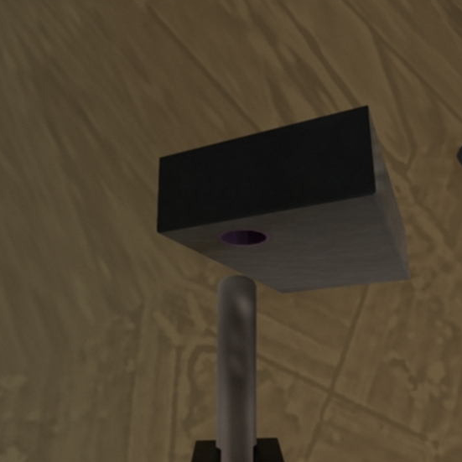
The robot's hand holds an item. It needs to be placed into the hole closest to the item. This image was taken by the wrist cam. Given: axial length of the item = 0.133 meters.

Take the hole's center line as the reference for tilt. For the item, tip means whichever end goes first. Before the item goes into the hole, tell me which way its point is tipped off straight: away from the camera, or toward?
Toward
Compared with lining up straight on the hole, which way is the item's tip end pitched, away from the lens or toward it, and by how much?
Toward the lens, 7°
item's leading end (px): (236, 274)
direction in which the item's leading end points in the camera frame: [-0.02, -0.99, 0.12]
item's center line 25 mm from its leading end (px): (237, 356)
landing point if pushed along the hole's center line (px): (236, 240)
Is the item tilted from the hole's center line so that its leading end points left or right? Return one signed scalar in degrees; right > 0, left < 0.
0
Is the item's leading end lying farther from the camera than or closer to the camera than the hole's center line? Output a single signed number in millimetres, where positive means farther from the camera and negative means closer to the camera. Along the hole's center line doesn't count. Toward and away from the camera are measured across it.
+3
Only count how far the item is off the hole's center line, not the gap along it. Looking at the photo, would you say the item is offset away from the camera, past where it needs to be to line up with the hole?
Yes
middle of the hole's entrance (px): (244, 238)
